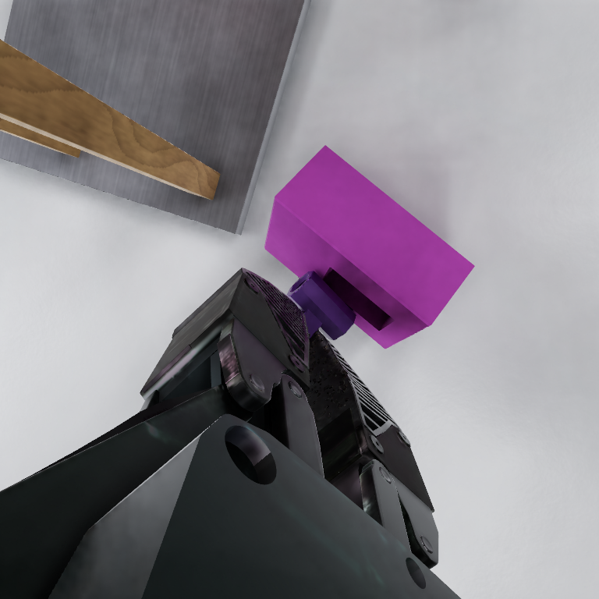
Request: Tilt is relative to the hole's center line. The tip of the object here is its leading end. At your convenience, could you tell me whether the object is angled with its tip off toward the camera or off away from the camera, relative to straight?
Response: Toward

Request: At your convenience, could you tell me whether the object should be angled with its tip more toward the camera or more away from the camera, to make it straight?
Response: Away

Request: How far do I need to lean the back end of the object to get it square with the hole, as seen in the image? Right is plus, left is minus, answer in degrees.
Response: 2°

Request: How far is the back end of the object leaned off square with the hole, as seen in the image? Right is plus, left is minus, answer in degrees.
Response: -2°

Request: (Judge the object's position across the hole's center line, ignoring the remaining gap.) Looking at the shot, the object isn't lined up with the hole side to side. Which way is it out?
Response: Left

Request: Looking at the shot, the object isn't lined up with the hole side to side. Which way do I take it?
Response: Right

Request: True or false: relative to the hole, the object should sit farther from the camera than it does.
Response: False
